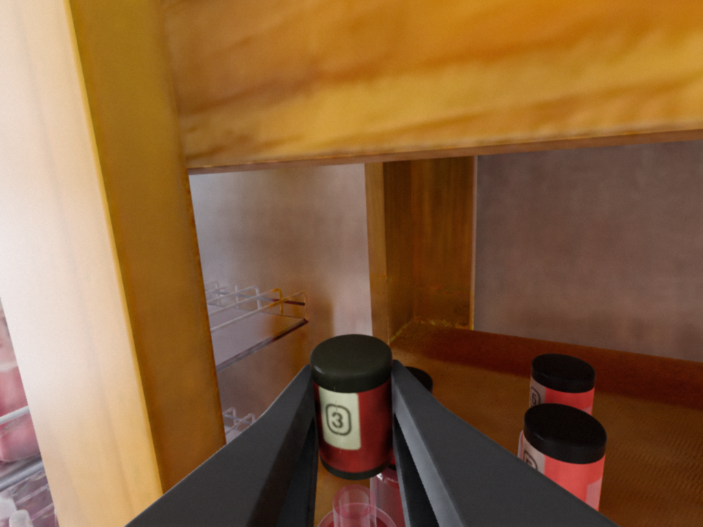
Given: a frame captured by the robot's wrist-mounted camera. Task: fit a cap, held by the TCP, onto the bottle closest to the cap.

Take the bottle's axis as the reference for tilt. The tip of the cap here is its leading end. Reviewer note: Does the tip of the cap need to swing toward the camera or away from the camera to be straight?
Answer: The tip needs to swing 3° toward the camera.

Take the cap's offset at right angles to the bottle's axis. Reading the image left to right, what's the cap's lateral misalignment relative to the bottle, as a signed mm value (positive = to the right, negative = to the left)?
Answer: +2 mm

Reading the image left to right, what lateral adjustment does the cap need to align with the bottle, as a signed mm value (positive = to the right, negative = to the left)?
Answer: -2 mm

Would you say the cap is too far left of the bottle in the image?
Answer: No

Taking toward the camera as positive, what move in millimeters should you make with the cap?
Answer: -2 mm
